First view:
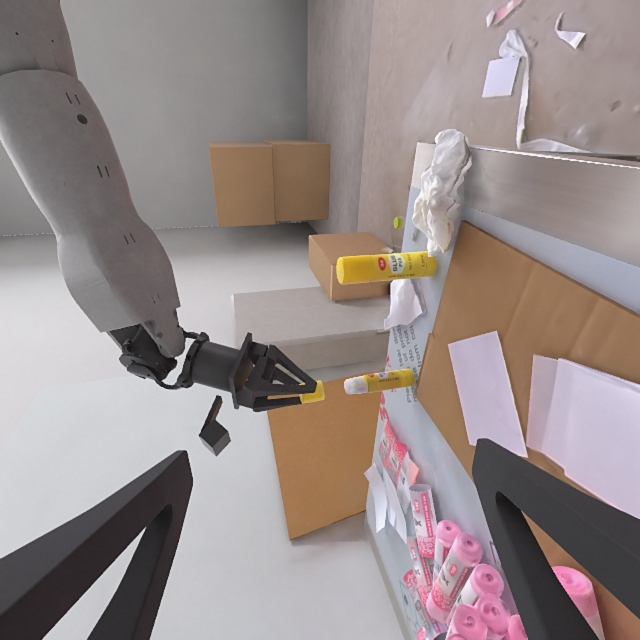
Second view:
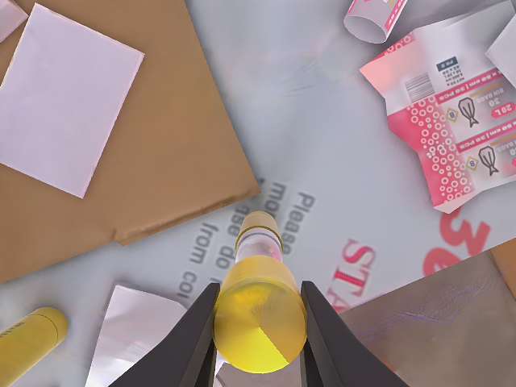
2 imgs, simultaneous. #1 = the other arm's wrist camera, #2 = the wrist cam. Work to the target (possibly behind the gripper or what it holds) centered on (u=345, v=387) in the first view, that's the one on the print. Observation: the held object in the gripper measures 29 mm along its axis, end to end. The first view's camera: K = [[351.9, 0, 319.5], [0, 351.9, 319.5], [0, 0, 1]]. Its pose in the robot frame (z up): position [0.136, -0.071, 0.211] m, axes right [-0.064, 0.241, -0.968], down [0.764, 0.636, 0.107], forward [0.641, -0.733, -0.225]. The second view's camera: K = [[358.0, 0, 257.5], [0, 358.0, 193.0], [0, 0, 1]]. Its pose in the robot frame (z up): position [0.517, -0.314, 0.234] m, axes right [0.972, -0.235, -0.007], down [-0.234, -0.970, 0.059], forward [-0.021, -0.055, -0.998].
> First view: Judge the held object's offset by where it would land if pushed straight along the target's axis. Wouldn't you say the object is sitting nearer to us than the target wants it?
No
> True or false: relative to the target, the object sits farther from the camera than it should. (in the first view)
True
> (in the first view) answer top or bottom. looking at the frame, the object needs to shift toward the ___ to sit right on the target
bottom
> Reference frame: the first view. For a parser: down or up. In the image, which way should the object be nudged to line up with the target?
down
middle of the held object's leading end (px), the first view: (321, 390)
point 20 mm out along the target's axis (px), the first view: (331, 389)
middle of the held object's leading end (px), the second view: (259, 292)
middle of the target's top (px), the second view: (258, 264)
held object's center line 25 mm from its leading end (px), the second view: (259, 321)
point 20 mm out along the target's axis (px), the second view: (258, 277)
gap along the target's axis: 32.2 mm
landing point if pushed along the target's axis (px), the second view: (259, 267)
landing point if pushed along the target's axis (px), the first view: (344, 386)
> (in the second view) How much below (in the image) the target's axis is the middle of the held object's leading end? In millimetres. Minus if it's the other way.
+1.5
